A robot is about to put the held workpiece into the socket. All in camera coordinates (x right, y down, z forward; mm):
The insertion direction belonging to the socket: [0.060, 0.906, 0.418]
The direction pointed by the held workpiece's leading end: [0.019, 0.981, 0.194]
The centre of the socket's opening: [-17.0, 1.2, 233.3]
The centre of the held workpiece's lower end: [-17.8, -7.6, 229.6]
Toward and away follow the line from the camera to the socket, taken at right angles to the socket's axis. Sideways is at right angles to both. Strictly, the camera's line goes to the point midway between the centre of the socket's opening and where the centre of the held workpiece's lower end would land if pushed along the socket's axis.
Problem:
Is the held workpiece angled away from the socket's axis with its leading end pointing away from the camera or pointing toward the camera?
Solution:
Toward
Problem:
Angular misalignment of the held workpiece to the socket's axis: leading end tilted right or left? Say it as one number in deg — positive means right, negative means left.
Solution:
-4
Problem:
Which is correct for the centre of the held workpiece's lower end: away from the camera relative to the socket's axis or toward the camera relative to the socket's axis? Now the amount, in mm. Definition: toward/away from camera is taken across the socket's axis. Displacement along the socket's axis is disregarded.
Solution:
0.4 mm away
